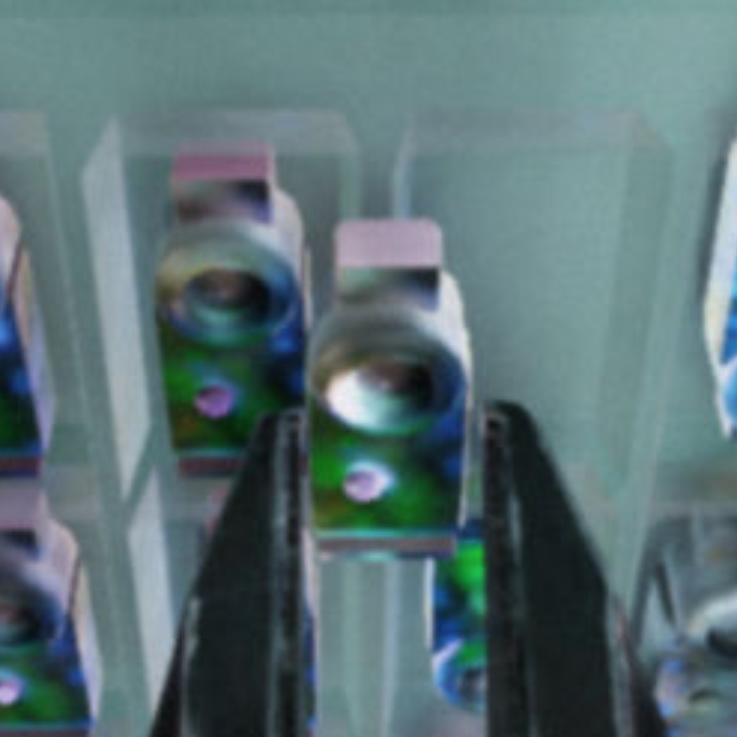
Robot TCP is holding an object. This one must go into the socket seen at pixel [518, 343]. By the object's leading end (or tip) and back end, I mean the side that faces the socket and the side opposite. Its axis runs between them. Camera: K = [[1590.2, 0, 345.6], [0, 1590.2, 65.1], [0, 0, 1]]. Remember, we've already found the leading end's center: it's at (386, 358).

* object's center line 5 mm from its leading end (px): (387, 406)
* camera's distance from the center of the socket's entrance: 13.6 cm
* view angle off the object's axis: 49 degrees
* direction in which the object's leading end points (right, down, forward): [-0.01, -0.62, 0.79]
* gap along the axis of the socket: 1.6 mm
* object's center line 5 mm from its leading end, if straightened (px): (387, 404)
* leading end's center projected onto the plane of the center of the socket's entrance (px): (385, 344)

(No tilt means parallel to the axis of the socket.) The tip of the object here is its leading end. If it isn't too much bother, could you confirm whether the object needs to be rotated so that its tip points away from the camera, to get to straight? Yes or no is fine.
Yes

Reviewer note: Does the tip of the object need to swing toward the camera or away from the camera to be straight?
The tip needs to swing 2° away from the camera.

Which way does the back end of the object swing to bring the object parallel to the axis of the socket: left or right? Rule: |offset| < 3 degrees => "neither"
neither
